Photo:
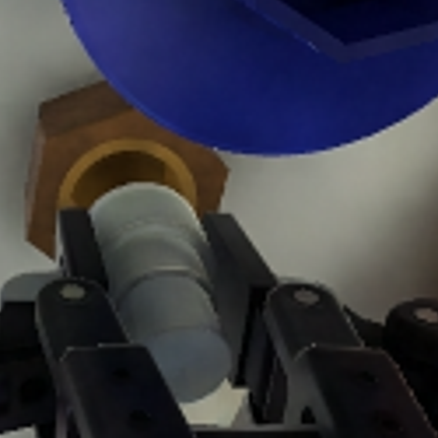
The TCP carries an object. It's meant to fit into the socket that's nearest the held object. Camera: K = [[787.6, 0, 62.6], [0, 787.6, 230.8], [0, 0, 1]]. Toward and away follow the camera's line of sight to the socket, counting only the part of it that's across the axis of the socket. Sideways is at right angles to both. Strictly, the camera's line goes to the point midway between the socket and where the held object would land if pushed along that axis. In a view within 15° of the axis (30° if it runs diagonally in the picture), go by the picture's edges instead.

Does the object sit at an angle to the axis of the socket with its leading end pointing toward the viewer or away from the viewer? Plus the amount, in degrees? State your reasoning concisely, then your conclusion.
Leading end at (138, 238)
30 mm back along its center line: (162, 310)
If it were straight, that would be at (160, 302)
The difference has a component of 8.8 px away from the viewer
At about 4.59 px/mm, that's 8.8 / 4.59 = 1.9 mm
Its tail end leans asin(1.9 / 30) = 4° that way, so its leading end points toward the viewer
=> toward, 4°
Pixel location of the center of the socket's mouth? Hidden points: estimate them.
(127, 206)
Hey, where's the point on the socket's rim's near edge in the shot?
(108, 154)
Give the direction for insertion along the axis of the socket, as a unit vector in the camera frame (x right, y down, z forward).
[-0.06, -0.39, 0.92]
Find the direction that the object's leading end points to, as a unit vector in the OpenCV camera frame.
[-0.07, -0.45, 0.89]
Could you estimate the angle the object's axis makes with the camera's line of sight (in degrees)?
29°
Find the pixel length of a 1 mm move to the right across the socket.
4.0
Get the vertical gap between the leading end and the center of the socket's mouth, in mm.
20.8 mm
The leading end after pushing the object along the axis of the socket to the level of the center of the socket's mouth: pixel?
(126, 205)
